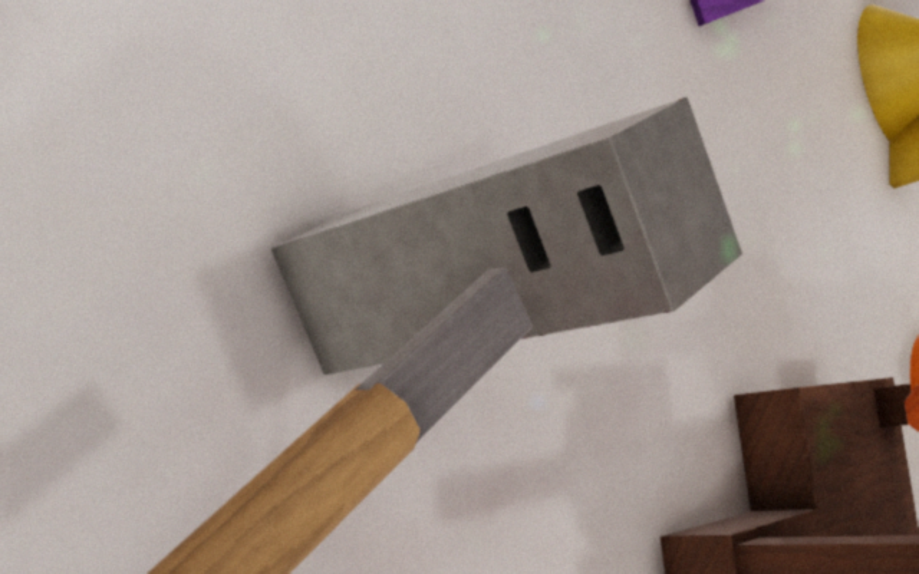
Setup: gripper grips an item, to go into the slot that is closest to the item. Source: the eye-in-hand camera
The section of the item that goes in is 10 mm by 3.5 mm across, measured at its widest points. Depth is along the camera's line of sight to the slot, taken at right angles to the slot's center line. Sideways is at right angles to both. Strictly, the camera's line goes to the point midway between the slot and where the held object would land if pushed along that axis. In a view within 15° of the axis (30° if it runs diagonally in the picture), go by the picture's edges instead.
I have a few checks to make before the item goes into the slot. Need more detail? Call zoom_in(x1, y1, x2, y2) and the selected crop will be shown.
zoom_in(280, 50, 670, 440)
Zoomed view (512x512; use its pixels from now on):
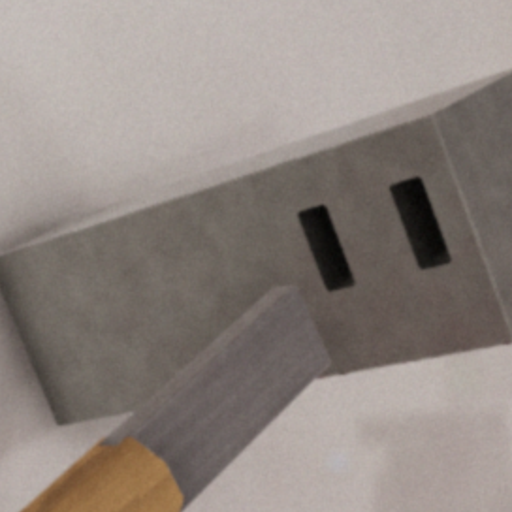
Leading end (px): (303, 324)
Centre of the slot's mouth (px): (420, 223)
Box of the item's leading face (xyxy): [273, 283, 333, 363]
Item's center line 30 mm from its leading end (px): (128, 490)
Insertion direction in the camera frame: [0.59, -0.36, 0.72]
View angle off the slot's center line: 35.3°
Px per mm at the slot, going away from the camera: 6.7
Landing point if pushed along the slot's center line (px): (431, 239)
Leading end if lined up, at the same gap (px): (290, 305)
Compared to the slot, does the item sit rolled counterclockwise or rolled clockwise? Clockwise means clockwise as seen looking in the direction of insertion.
Clockwise
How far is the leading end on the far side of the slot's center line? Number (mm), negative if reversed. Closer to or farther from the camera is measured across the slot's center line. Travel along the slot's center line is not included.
-0.2
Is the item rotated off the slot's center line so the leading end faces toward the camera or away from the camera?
Toward
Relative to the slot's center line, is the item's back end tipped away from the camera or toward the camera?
Away
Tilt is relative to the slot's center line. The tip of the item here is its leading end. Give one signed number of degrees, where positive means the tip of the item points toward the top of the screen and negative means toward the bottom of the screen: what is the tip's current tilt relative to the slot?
7.9
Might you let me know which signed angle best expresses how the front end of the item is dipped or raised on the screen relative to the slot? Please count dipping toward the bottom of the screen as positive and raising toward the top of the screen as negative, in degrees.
-7.9°
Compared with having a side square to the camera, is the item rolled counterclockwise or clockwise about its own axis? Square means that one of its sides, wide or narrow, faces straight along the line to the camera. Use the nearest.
Clockwise
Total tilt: 11.2°
